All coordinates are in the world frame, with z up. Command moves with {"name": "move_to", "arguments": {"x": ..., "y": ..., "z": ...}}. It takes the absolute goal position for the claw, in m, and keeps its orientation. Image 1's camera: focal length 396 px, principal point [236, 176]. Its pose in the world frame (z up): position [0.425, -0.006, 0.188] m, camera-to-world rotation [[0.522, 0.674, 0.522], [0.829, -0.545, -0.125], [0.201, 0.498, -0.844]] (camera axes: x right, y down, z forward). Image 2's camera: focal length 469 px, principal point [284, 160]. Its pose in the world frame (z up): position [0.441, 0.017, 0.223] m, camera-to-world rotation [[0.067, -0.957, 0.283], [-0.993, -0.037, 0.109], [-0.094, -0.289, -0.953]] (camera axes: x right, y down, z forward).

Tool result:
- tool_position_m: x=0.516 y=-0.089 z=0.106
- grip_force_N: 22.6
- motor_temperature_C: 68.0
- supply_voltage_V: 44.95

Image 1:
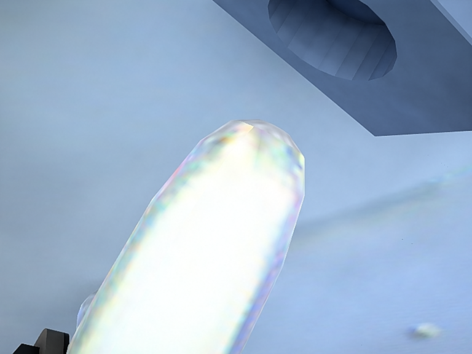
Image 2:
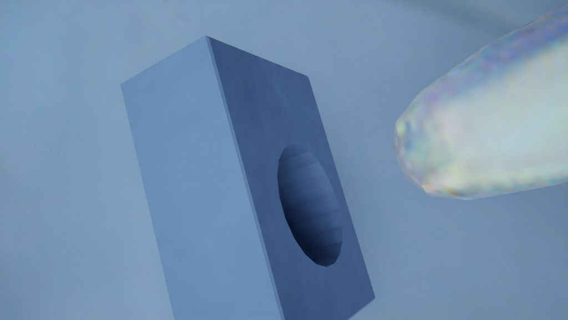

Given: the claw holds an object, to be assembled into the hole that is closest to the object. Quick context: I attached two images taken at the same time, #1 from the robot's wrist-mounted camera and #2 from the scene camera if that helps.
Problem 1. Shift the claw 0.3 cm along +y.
{"name": "move_to", "arguments": {"x": 0.516, "y": -0.086, "z": 0.106}}

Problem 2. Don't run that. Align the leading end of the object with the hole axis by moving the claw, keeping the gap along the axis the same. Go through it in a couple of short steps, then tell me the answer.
Now at x=0.516 y=-0.089 z=0.106
Move by x=-0.007 y=0.003 z=0.010
x: 0.516 - 0.007 = 0.509
y: -0.089 + 0.003 = -0.086
z: 0.106 + 0.010 = 0.116
So: {"name": "move_to", "arguments": {"x": 0.509, "y": -0.086, "z": 0.116}}
